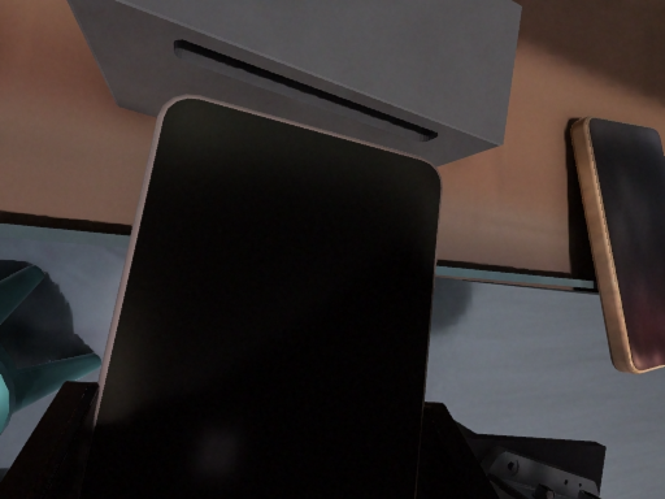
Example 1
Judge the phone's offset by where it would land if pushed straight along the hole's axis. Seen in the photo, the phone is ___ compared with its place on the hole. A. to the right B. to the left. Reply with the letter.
A
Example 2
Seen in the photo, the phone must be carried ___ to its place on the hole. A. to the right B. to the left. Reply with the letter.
B
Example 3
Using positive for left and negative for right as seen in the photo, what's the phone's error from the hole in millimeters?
-0.7 mm
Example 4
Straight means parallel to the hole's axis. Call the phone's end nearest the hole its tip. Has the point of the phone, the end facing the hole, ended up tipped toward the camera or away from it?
Away from it
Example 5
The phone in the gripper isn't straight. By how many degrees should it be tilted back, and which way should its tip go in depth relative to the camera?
5°, tip toward the camera
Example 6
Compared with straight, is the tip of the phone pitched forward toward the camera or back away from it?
The tip is pitched back away from the camera.
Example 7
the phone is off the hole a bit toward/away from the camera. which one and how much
toward, 4.1 mm
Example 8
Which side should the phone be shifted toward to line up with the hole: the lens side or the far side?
the far side
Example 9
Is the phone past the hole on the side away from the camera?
No
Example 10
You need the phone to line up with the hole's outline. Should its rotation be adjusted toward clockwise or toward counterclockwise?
It should be adjusted toward clockwise.
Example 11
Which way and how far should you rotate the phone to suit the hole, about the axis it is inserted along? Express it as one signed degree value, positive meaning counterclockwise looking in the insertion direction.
-5°
